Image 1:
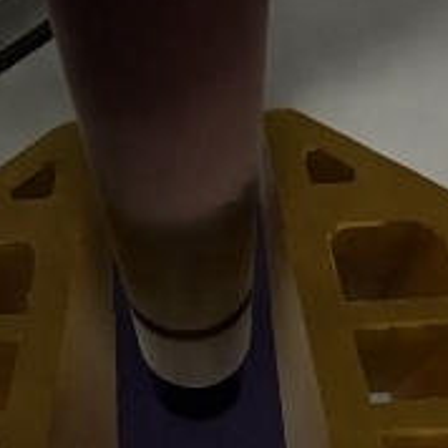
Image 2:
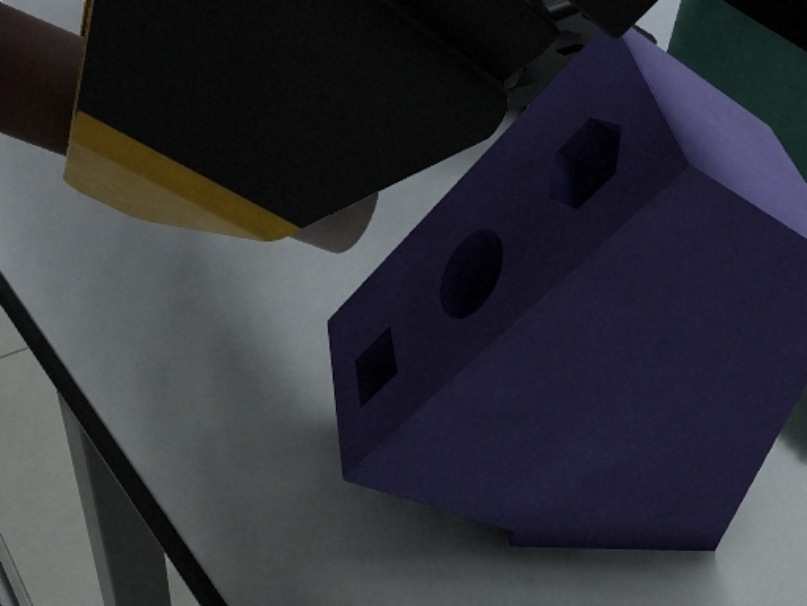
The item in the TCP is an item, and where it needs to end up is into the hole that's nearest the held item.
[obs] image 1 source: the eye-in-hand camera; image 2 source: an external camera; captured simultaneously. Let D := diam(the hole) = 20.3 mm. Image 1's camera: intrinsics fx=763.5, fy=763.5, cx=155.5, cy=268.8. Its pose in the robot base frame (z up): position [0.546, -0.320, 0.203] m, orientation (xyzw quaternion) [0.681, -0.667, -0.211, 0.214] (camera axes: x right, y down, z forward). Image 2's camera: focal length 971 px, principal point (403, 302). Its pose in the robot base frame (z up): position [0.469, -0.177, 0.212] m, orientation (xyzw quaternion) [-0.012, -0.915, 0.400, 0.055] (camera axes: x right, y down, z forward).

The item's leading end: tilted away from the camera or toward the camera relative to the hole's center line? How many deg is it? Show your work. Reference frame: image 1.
If it were straight, the item would be seen about 19° from end-on
It's seen about 23° from end-on
Its tail end leans 23 - 19 = 4° away from the camera, so its leading end points toward the camera
Answer: 4 degrees toward
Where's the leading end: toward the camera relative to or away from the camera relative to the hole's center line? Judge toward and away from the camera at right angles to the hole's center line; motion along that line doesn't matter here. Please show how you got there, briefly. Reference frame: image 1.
Image 1: leading end at (194, 337), hole at (196, 373)
Image 2: leading end at (354, 207), hole at (470, 273)
Let g be the gap along the axis, d the offset away from image 1's camera, and s the offset to the right in image 1
s ≈ 0.2 mm
In image 1 it looks 6.5 mm out along the axis: 0.28 g + 0.96 d = 6.5
In image 2 it looks 25.8 mm out along the axis: 0.83 g + 0.27 d + 0.48 s = 25.8
Solving: g = 31.8 mm, d = -2.5 mm
Answer: toward
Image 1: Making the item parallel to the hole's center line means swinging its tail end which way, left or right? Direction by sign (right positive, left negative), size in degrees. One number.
1
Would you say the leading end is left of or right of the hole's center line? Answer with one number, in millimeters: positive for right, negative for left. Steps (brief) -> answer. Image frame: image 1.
Leading end at (194, 337), hole at (196, 373)
Gap along the axis ≈ 31.6 mm
Pushed straight in, it lands at (198, 383)
Its miss has a component of 0.9 px right
Scale that way ≈ 4.61 px/mm
Offset = 0.9 / 4.61 = 0.2 mm
Answer: 0.2
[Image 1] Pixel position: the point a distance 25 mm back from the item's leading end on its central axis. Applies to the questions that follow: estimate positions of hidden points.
(187, 272)
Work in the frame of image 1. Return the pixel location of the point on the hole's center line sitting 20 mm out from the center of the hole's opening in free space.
(194, 344)
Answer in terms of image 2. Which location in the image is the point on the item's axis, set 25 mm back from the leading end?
(238, 161)
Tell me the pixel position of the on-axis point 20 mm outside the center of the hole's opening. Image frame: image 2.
(395, 238)
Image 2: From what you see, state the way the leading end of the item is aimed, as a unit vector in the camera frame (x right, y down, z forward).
[0.83, 0.29, 0.48]
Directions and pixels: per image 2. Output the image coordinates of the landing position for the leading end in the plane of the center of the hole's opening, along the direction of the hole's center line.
(477, 265)
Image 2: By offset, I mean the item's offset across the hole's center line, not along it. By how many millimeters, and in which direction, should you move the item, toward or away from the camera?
0.9 mm away from the camera
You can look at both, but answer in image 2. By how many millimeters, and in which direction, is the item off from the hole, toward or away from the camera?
0.9 mm toward the camera
